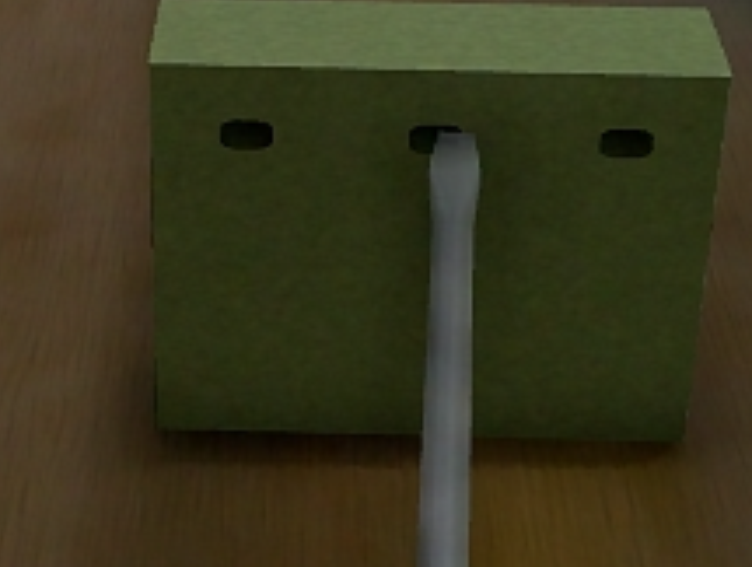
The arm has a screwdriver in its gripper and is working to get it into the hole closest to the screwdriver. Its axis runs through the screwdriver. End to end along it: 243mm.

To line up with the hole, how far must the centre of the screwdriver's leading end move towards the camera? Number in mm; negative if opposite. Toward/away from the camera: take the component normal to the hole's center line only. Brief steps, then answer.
Leading end at [455, 134], hole at [435, 139]
Gap along the axis ≈ 4.6 mm
Pushed straight in, it lands at [454, 118]
Its miss has a component of 18.7 px closer to the camera
Scale that way ≈ 6.87 px/mm
Offset = 18.7 / 6.87 = 2.7 mm
=> -2.7

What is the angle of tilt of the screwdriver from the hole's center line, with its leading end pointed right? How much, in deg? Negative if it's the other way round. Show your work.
Leading end at [455, 134]
50 mm back along its center line: [448, 346]
If it were straight, that would be at [478, 343]
The difference has a component of 30.2 px left
At about 9.34 px/mm, that's 30.2 / 9.34 = 3.2 mm
Its rear end leans asin(3.2 / 50) = 4° that way, so its leading end points right
=> 4

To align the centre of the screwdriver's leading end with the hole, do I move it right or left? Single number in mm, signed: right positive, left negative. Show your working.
Leading end at [455, 134], hole at [435, 139]
Gap along the axis ≈ 4.6 mm
Pushed straight in, it lands at [454, 118]
Its miss has a component of 20.0 px right
Scale that way ≈ 7.69 px/mm
Offset = 20.0 / 7.69 = 2.6 mm
=> -2.6

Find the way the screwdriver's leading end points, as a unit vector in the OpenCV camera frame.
[0.09, -0.49, 0.86]

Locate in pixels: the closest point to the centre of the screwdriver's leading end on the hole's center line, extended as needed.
[437, 155]

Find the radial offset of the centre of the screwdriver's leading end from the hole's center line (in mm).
3.8

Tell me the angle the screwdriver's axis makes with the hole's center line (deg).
4
